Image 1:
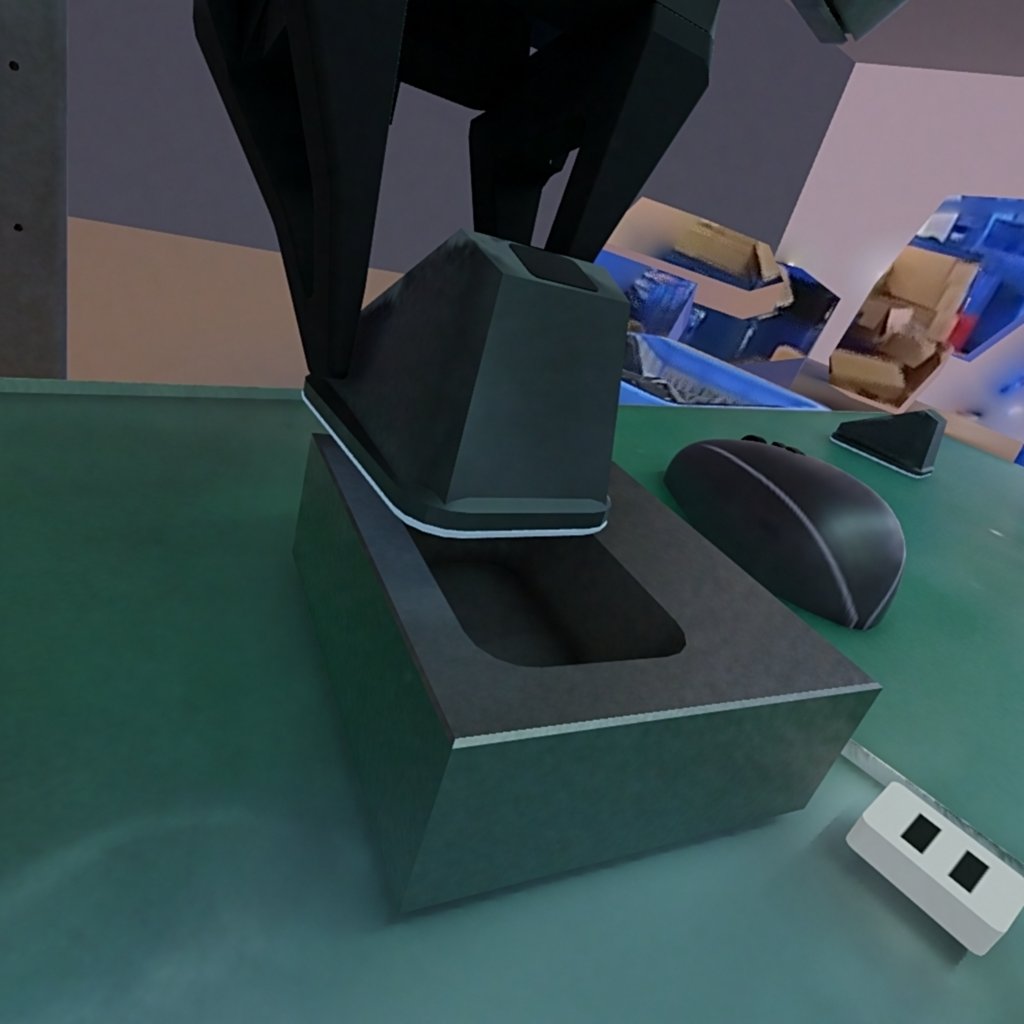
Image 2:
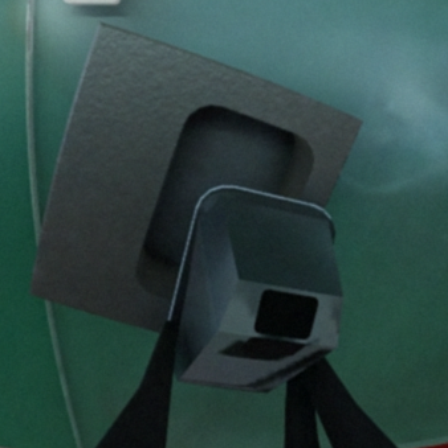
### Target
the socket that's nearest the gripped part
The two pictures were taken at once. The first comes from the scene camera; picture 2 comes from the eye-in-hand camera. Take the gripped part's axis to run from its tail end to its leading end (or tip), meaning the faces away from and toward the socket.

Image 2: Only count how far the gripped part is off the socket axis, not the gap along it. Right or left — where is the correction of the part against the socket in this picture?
Left

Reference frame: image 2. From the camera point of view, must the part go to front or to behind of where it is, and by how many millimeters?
To front, 22.4 mm

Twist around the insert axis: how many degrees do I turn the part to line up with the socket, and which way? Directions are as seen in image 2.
6°, clockwise

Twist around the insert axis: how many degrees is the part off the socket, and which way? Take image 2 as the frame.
6°, counterclockwise
